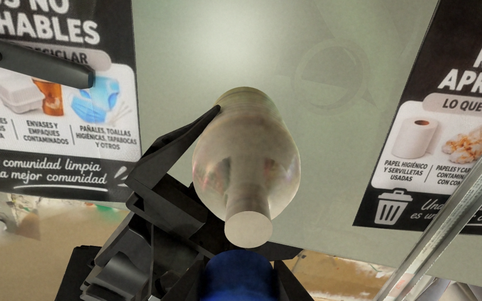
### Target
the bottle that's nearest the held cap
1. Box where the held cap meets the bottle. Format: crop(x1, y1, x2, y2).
crop(140, 151, 290, 301)
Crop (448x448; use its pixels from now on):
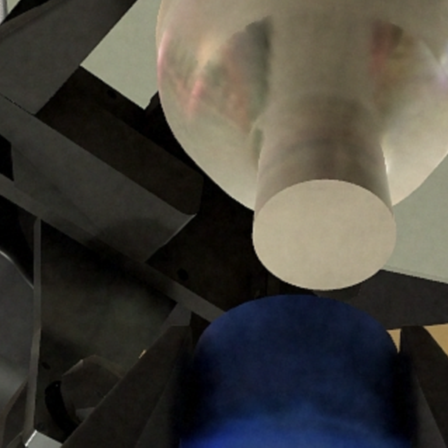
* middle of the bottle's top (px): [324, 237]
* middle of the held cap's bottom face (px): [296, 366]
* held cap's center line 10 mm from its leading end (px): [295, 439]
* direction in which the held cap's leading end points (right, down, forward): [0.00, -0.45, 0.89]
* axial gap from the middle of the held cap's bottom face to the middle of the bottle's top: 24.6 mm
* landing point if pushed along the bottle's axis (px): [297, 237]
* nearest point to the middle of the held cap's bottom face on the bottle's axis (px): [329, 366]
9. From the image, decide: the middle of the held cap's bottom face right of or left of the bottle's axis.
left
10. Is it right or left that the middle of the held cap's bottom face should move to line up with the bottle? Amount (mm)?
4.5 mm right
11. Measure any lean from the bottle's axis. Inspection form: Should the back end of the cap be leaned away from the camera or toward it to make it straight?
The back end should be leaned 1.9° toward the camera.
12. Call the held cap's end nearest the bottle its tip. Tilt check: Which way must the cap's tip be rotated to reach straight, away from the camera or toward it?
The tip must be rotated 1.9° away from the camera.
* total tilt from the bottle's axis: 1.9 deg
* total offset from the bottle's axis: 4.5 mm
